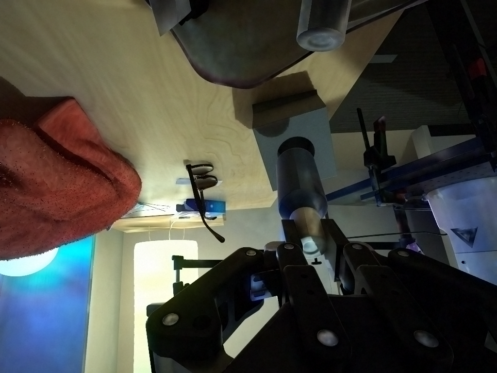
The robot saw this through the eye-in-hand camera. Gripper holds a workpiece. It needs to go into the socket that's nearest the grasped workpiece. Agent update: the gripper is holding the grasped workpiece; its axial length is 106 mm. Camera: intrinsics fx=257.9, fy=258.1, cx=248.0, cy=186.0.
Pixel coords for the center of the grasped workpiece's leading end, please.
(294,163)

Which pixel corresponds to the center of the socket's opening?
(295,153)

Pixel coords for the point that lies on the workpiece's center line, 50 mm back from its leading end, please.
(301,194)

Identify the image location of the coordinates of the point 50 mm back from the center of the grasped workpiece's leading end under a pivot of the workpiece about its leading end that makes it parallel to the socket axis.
(302,194)

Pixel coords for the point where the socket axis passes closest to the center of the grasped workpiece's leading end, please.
(299,168)

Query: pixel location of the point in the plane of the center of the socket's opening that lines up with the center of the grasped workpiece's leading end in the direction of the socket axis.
(291,149)

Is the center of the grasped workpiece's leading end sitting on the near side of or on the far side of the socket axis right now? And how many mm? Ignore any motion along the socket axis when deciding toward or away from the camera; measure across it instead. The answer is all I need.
near side, 5.8 mm

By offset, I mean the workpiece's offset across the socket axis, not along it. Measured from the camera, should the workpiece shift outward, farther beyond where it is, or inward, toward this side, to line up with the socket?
Outward
